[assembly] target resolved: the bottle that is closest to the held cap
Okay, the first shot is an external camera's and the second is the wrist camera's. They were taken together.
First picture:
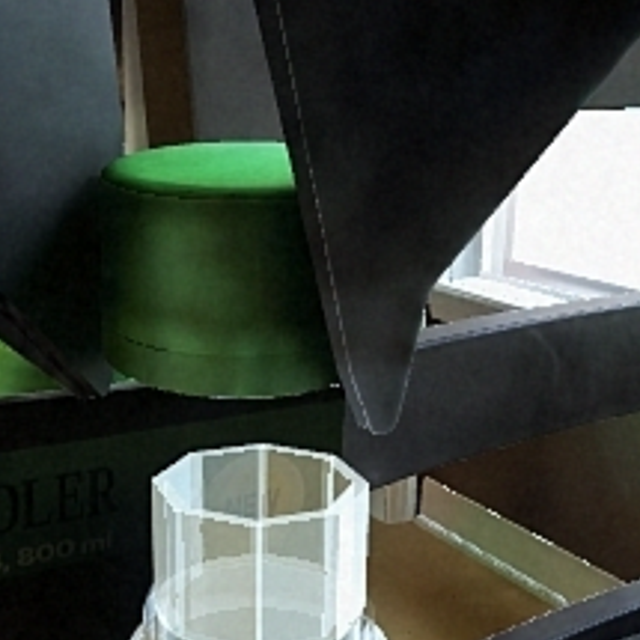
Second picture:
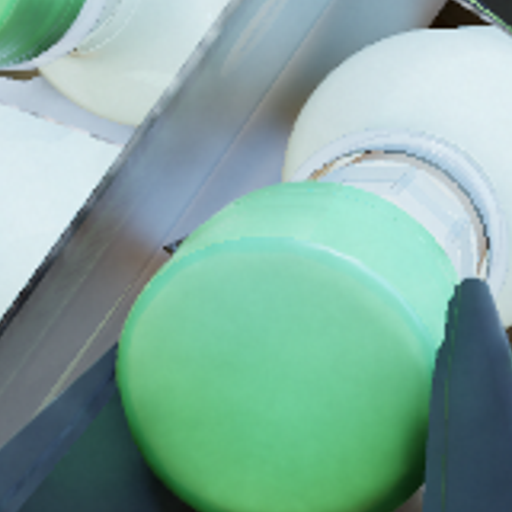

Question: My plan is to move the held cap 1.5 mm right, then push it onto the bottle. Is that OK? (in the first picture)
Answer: No. Tilt the held cap's rear end 5 degrees farther from the camera, pivoting on its leading end. Then make that move, and guide it straight on.
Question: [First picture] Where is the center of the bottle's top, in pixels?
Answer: (259, 481)
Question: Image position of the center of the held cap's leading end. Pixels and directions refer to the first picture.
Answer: (243, 344)
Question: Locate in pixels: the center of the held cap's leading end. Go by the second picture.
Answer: (317, 325)
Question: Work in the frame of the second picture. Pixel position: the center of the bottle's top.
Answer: (359, 280)
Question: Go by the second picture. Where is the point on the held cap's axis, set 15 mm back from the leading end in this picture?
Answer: (281, 390)
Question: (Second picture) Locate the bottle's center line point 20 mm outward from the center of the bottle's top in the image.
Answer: (313, 332)
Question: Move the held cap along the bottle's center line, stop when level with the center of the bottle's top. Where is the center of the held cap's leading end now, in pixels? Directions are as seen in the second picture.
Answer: (348, 291)
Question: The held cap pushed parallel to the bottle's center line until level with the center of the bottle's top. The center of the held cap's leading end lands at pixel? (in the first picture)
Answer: (243, 483)
